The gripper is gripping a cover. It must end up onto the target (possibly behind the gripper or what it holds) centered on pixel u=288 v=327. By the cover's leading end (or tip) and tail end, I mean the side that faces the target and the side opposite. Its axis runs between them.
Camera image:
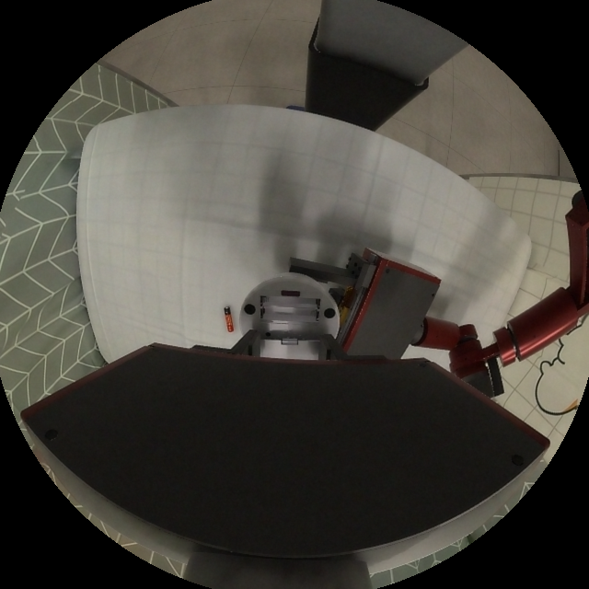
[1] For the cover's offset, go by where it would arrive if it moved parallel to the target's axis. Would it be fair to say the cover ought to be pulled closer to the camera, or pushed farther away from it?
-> pulled
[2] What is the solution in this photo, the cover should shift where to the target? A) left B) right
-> A
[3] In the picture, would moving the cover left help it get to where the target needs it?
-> Yes
